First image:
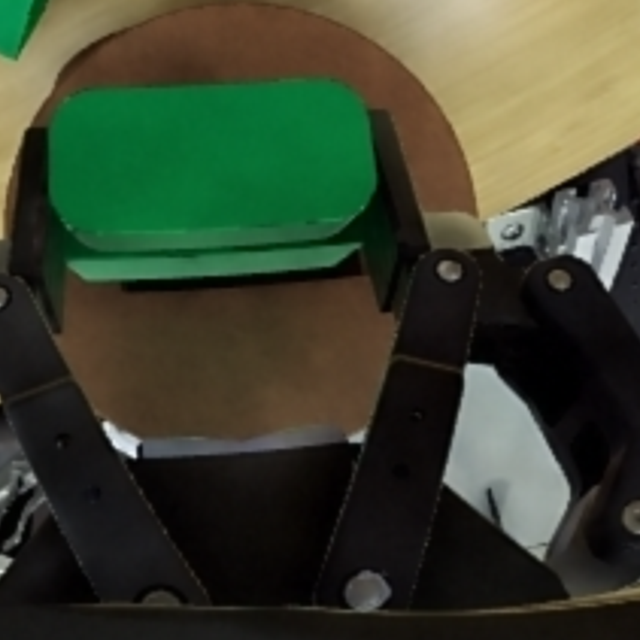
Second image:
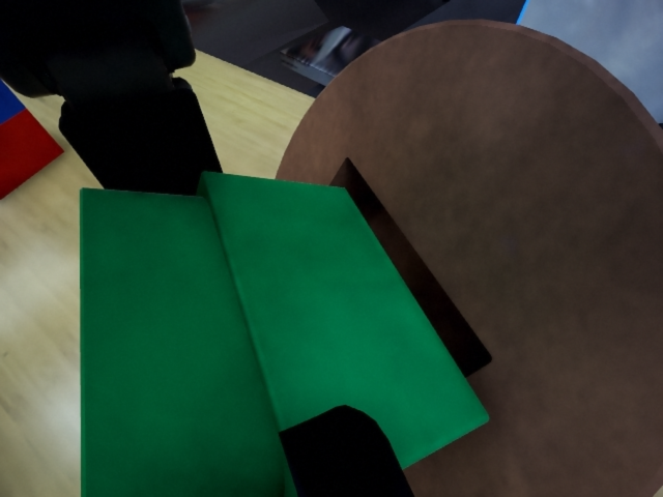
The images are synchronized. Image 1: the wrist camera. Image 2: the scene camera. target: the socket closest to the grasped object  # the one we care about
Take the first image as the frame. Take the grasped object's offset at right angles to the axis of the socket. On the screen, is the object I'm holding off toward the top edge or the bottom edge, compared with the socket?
top

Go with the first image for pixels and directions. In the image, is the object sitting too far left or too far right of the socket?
Left

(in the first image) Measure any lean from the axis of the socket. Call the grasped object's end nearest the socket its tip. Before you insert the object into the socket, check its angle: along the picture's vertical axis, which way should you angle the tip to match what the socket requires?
Up

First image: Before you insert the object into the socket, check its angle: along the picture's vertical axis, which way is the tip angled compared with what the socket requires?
Down
